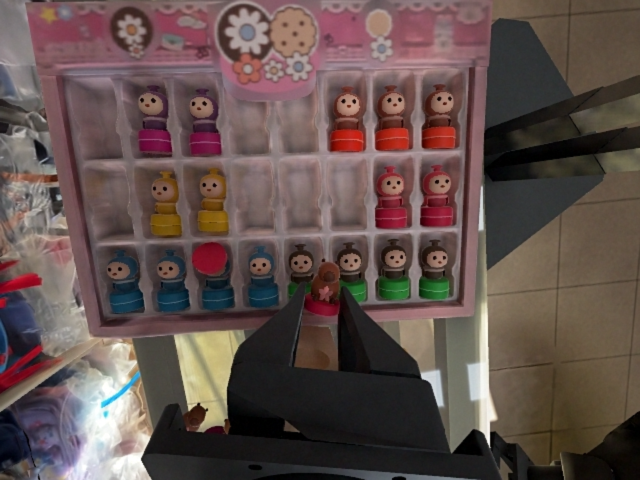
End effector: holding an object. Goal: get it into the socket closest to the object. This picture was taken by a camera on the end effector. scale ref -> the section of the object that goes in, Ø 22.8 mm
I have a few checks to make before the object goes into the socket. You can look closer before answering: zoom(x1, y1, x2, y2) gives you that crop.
zoom(220, 210, 390, 380)
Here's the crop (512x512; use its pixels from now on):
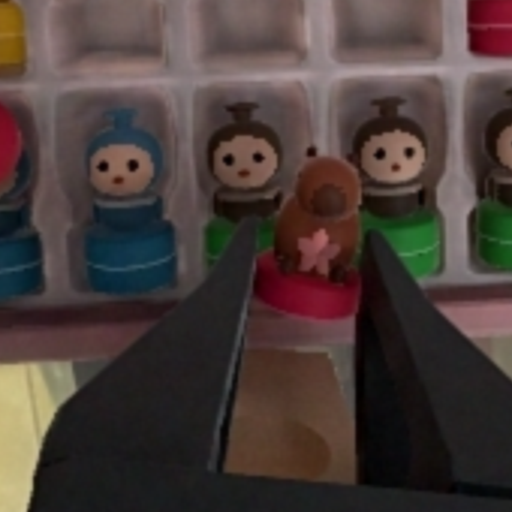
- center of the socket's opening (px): (269, 448)
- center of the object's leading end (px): (303, 296)
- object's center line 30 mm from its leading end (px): (332, 156)
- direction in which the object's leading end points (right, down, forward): [-0.19, 0.97, 0.17]
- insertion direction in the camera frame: [-0.12, 0.98, 0.15]
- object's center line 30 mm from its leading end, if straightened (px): (322, 153)
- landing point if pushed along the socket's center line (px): (282, 456)

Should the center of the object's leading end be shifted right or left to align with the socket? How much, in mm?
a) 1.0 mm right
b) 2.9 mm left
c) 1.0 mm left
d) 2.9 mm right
b

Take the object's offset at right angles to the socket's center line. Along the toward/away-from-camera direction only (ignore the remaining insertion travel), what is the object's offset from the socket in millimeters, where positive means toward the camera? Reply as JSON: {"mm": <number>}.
{"mm": 2.5}

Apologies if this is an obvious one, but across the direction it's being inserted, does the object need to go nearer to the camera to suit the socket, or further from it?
further

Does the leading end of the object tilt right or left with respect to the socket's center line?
left

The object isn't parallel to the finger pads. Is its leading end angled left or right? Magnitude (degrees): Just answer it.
left, 4°
